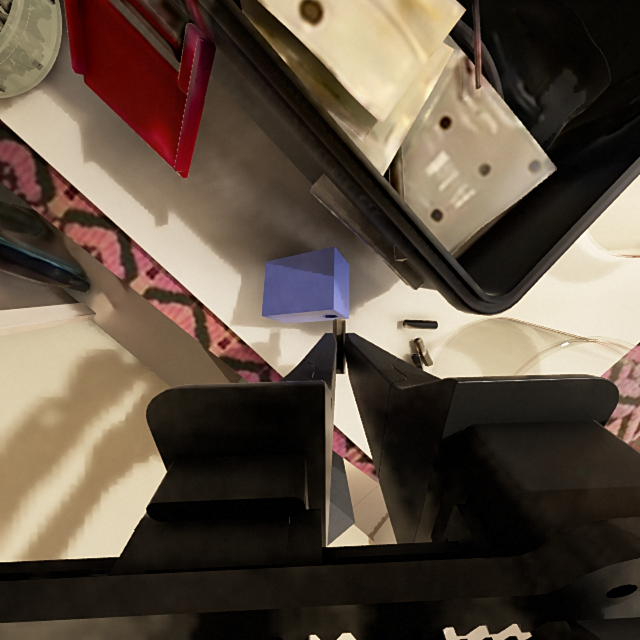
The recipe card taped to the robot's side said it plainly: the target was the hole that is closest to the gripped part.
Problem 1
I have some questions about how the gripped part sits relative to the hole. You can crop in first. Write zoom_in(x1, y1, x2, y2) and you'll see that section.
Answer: zoom_in(280, 280, 380, 380)
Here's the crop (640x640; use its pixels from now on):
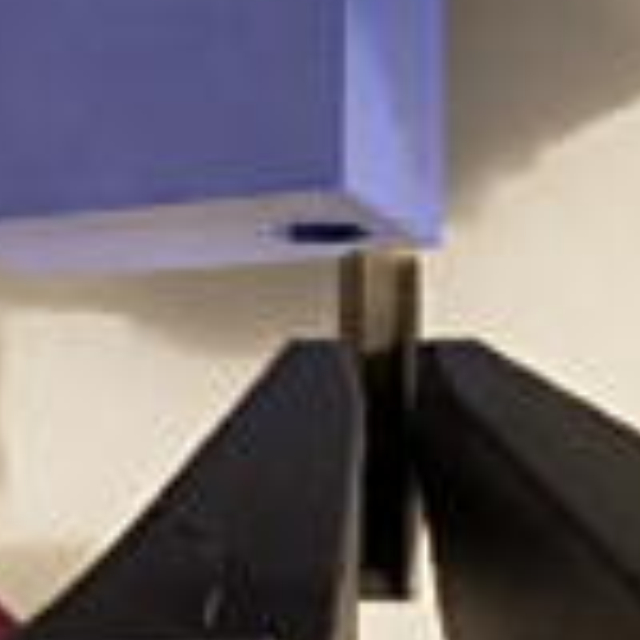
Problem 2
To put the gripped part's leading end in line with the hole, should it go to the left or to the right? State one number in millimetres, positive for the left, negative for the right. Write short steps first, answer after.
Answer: Leading end at [379, 254], hole at [320, 233]
Gap along the axis ≈ 2.6 mm
Pushed straight in, it lands at [379, 221]
Its miss has a component of 59.6 px to the right
Scale that way ≈ 12.73 px/mm
Offset = 59.6 / 12.73 = 4.7 mm
Answer: 4.7
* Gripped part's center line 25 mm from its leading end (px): [379, 587]
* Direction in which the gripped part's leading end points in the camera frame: [0.02, -0.98, 0.18]
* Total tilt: 2°
